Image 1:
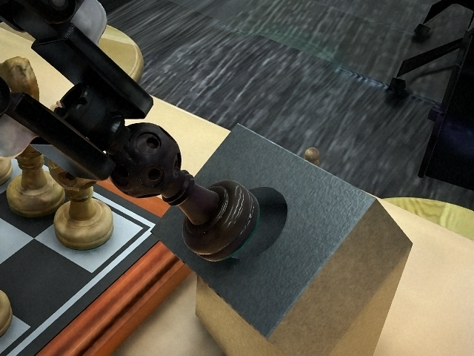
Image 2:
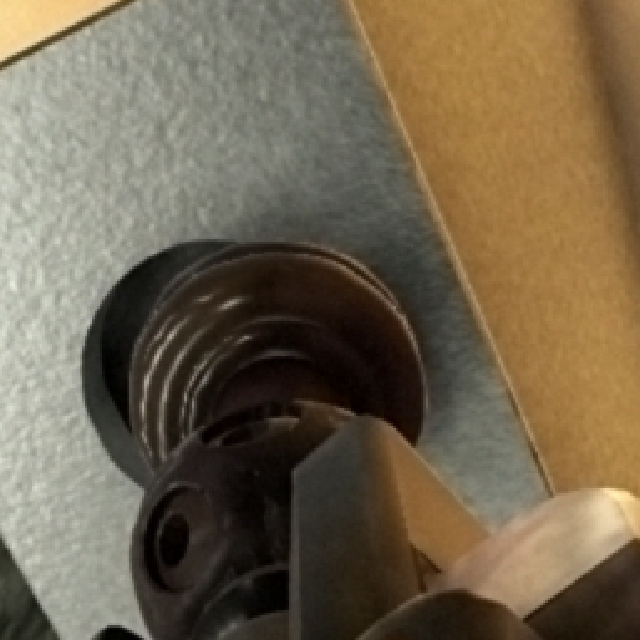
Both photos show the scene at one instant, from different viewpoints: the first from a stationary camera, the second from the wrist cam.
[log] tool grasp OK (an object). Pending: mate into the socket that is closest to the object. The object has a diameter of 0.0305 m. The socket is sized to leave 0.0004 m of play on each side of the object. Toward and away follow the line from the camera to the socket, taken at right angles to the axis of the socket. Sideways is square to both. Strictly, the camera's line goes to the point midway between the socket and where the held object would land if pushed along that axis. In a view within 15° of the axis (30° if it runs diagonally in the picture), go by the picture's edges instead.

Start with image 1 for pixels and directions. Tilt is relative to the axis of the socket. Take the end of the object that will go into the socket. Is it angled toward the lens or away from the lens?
Toward the lens
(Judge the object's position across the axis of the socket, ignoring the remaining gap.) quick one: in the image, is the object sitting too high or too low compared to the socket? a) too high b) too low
b
